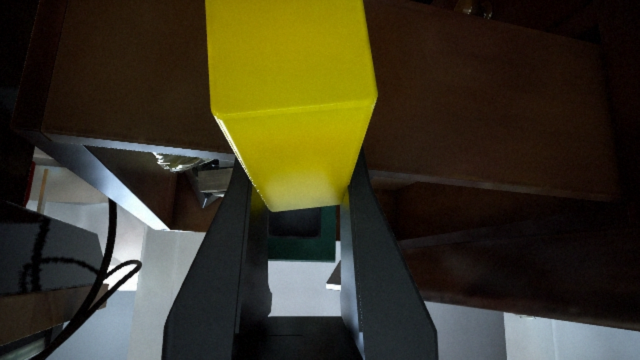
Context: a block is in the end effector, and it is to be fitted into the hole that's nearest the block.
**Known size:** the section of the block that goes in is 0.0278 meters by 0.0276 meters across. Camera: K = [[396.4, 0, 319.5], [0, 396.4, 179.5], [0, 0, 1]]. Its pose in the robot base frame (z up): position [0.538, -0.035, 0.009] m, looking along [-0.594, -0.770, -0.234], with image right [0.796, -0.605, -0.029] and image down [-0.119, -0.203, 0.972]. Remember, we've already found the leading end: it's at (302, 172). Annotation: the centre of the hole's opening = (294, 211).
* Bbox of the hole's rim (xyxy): [267, 186, 319, 237]
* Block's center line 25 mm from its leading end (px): (300, 149)
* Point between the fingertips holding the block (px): (305, 103)
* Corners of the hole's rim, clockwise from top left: (270, 186), (319, 186), (318, 237), (267, 235)
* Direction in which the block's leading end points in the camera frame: [-0.02, 0.25, 0.97]
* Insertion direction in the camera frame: [0.04, 0.23, 0.97]
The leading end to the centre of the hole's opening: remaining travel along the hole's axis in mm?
Unclear from nearly end-on: roughly 71 to 95 mm. A look from the side would help.
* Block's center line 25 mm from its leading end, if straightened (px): (295, 151)
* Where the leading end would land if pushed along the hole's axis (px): (314, 210)
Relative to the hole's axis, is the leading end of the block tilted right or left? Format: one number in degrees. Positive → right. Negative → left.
-3
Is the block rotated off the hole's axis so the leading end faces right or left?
Left
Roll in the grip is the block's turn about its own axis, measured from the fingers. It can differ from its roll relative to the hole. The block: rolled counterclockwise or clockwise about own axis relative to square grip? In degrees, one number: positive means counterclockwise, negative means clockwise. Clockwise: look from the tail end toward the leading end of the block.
+7
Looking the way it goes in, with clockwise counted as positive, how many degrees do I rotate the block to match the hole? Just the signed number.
+8
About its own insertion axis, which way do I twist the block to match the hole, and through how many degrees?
Clockwise, through 8 degrees.
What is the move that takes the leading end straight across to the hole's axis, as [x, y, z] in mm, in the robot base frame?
[-9.7, 6.8, 0.9]
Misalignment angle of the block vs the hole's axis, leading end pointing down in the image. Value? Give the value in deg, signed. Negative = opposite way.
+1
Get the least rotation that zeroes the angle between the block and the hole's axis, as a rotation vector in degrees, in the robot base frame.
[1, -1, 3]
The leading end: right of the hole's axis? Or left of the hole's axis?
Right
